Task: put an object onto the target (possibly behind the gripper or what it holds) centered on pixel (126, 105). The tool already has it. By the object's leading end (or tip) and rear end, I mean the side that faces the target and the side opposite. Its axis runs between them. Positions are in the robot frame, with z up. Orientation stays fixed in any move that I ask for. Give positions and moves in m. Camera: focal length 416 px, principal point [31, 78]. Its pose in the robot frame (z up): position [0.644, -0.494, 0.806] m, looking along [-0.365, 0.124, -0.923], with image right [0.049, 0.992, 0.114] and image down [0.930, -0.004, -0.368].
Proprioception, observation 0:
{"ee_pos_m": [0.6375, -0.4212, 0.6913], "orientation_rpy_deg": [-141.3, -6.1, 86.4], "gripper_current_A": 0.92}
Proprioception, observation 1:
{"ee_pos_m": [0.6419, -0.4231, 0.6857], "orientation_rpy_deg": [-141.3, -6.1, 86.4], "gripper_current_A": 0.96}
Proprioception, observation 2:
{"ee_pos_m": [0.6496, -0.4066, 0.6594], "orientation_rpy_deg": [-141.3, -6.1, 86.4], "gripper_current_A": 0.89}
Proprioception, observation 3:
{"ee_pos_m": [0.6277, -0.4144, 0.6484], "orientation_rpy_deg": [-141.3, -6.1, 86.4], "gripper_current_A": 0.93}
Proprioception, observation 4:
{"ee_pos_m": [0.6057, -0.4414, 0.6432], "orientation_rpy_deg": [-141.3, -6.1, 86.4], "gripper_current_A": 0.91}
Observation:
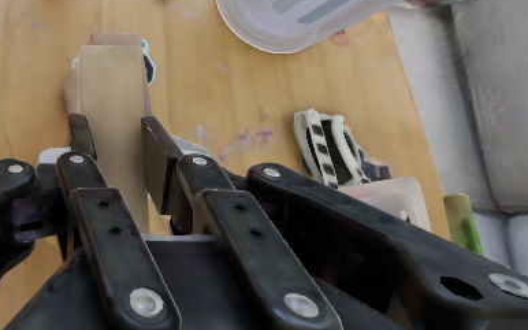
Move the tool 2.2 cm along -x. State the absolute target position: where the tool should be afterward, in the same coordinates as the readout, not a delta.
[0.5837, -0.4414, 0.6432]
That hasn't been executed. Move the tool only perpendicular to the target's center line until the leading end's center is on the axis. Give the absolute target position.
[0.5874, -0.4279, 0.6432]
